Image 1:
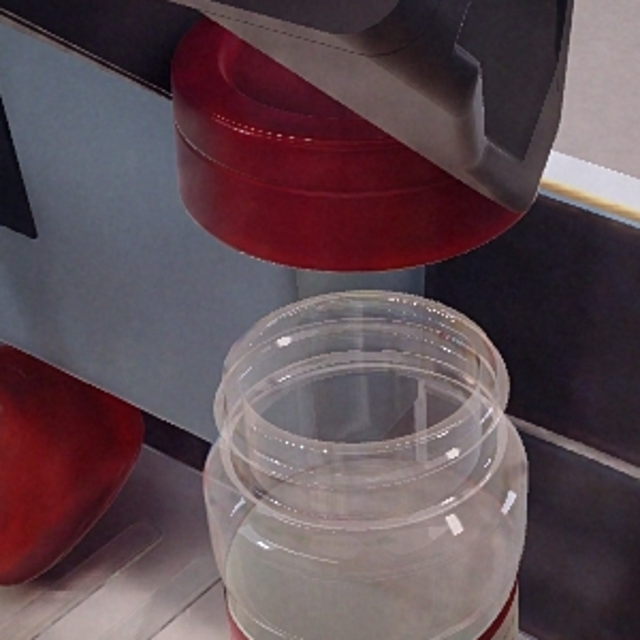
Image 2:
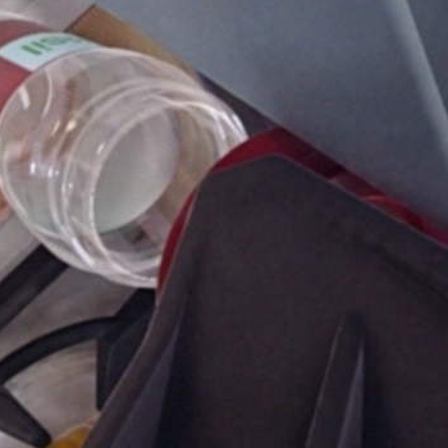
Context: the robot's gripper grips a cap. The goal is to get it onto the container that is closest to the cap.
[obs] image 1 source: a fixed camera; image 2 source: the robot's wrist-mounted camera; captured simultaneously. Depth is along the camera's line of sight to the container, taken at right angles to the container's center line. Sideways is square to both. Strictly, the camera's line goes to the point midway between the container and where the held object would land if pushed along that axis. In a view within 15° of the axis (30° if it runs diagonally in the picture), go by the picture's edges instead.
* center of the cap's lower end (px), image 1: [359, 174]
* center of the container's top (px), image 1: [359, 365]
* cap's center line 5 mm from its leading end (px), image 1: [358, 139]
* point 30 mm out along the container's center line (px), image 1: [348, 170]
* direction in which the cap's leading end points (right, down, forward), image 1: [0.01, 0.82, 0.57]
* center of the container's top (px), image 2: [175, 196]
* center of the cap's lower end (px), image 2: [278, 261]
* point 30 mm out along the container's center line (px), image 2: [273, 254]
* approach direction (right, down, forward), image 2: [-0.61, -0.38, 0.70]
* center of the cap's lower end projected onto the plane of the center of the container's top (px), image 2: [179, 203]
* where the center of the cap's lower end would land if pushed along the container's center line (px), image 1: [369, 370]
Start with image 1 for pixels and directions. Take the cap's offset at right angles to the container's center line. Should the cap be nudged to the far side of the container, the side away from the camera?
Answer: Yes
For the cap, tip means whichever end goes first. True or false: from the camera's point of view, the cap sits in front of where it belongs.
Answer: True
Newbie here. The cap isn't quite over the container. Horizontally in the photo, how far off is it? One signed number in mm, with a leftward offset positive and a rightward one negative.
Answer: -1.3 mm
